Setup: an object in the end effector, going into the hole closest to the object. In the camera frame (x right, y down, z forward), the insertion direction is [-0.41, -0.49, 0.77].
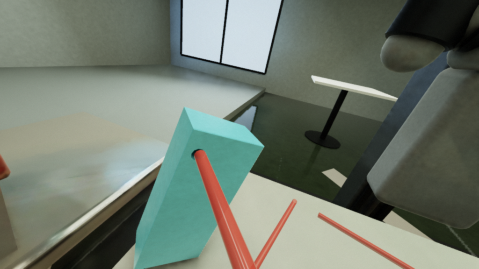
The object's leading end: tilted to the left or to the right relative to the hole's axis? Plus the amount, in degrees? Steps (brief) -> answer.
Leading end at [199, 154]
30 mm back along its center line: [221, 208]
If it were straight, that would be at [220, 207]
The difference has a component of 0.4 px to the right
At about 3.13 px/mm, that's 0.4 / 3.13 = 0.1 mm
Its back end leans asin(0.1 / 30) = 0° that way
=> 0 degrees
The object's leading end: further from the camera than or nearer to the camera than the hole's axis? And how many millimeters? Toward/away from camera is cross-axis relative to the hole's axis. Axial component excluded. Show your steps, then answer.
Leading end at [199, 154], hole at [198, 154]
Gap along the axis ≈ 3.3 mm
Pushed straight in, it lands at [198, 150]
Its miss has a component of 3.6 px nearer to the camera
Scale that way ≈ 1.61 px/mm
Offset = 3.6 / 1.61 = 2.2 mm
=> nearer, 2.2 mm
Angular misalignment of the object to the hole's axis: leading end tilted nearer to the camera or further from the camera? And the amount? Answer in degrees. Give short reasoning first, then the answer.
If it were straight, the object would be seen about 39° from end-on
It's seen about 40° from end-on
Its back end leans 40 - 39 = 1° further from the camera, so its leading end points nearer to the camera
=> nearer, 1 degree
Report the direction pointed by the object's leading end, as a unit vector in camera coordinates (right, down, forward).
[-0.42, -0.51, 0.75]
